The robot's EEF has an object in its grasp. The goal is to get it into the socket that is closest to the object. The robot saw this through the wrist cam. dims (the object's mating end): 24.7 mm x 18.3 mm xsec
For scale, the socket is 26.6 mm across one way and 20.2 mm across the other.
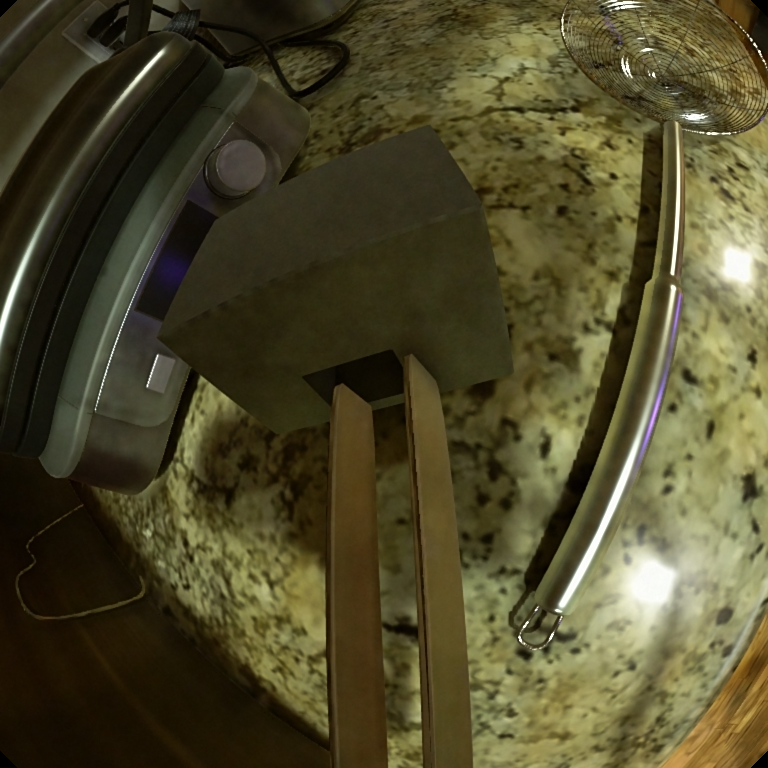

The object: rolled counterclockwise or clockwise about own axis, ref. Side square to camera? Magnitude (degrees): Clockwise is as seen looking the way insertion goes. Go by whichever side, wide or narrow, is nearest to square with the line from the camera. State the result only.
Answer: Counterclockwise, 31°
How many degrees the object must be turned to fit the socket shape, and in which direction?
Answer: 11° clockwise
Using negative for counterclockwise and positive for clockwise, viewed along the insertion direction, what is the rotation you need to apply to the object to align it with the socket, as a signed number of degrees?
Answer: +11°
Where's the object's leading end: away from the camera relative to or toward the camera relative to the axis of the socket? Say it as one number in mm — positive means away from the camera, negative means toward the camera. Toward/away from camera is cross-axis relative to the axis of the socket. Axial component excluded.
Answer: -0.4
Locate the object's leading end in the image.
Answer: (385, 383)
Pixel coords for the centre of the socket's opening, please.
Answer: (360, 383)
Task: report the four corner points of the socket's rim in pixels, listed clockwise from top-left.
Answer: (301, 376), (392, 348), (415, 389), (334, 411)
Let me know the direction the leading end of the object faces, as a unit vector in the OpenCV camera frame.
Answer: [-0.03, -0.80, 0.59]
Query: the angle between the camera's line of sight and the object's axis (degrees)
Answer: 54°
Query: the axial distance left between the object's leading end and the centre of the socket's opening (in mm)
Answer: 0.8 mm
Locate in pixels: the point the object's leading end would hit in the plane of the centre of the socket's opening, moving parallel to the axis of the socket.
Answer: (385, 381)
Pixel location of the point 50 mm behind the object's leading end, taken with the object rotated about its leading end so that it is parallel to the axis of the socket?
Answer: (399, 569)
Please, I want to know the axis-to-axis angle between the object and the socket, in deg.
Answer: 2°
